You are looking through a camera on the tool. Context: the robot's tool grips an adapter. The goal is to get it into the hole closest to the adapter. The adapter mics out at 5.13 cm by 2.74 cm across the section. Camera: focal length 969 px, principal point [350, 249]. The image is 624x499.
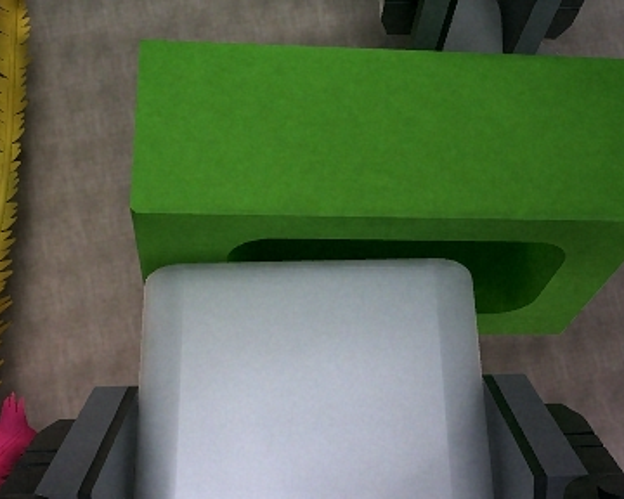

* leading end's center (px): [309, 290]
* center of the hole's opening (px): [391, 279]
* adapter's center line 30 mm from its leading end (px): [313, 473]
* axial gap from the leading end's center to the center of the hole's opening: 0.1 mm
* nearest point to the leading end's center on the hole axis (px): [391, 280]
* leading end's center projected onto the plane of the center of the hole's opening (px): [309, 290]
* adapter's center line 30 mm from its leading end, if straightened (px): [314, 473]
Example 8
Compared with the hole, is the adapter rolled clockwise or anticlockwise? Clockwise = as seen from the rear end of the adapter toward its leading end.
anticlockwise
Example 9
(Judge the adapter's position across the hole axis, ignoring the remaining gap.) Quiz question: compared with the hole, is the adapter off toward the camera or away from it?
Away from it
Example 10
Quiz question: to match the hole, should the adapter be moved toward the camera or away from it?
Toward it
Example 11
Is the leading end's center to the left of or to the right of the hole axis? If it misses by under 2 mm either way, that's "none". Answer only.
left
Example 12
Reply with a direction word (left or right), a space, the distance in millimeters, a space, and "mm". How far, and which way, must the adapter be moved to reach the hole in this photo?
right 13.5 mm
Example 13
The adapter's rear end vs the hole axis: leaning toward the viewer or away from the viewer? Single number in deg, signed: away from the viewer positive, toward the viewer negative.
0
